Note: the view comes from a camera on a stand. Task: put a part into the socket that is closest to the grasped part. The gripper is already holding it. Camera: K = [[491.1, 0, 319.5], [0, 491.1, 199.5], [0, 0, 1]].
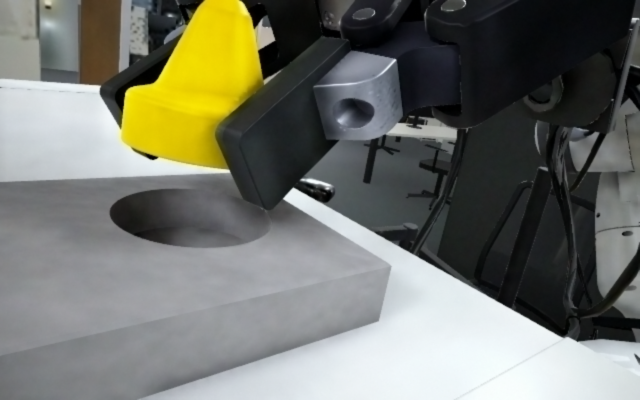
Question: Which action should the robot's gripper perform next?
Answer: Tilt the part's upper end 3 degrees left and 4 degrees closer to the camera, pivoting on its lower end. Shift the part 1.1 mm left and 1.3 mm farther from the camera. Then push it straight in.
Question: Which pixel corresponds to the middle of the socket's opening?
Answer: [194, 214]
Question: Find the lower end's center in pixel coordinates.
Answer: [204, 150]
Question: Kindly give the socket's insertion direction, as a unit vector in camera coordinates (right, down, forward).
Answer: [-0.16, 0.94, 0.31]
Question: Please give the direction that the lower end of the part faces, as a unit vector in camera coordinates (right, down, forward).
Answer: [-0.20, 0.95, 0.24]
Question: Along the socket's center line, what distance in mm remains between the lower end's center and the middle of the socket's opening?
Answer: 17.4 mm
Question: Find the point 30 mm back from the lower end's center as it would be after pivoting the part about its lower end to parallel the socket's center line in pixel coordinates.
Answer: [217, 20]
